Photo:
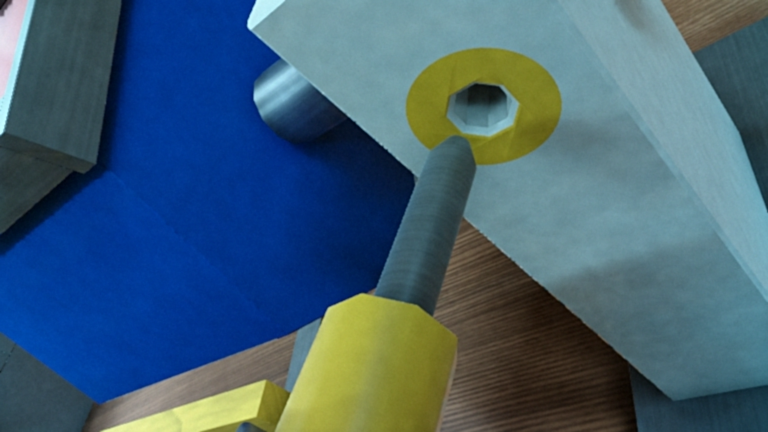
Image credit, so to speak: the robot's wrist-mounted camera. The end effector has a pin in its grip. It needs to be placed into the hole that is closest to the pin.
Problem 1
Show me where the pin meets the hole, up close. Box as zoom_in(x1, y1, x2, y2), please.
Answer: zoom_in(350, 0, 630, 280)
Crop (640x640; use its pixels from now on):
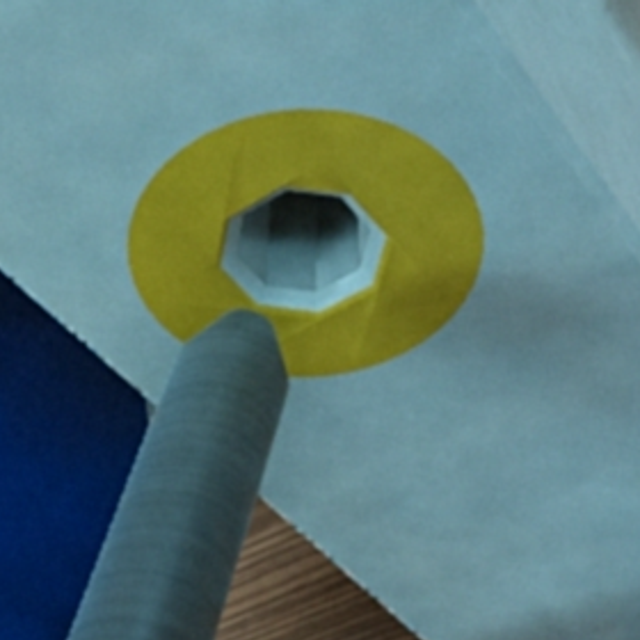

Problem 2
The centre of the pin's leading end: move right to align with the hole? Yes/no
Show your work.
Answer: Leading end at (247, 329), hole at (301, 256)
Gap along the axis ≈ 8.7 mm
Pushed straight in, it lands at (251, 246)
Its miss has a component of 50.7 px left
Scale that way ≈ 13.66 px/mm
Offset = 50.7 / 13.66 = 3.7 mm
Answer: yes

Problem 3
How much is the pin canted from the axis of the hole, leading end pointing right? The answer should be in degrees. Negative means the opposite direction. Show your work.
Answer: Leading end at (247, 329)
20 mm back along its center line: (175, 541)
If it were straight, that would be at (236, 560)
The difference has a component of 60.9 px left
At about 16.45 px/mm, that's 60.9 / 16.45 = 3.7 mm
Its back end leans asin(3.7 / 20) = 11° that way, so its leading end points right
Answer: 11

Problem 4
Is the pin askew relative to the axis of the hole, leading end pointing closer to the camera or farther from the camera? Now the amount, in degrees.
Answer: farther, 3°

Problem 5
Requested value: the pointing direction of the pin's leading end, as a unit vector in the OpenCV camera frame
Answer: [0.30, -0.72, 0.63]
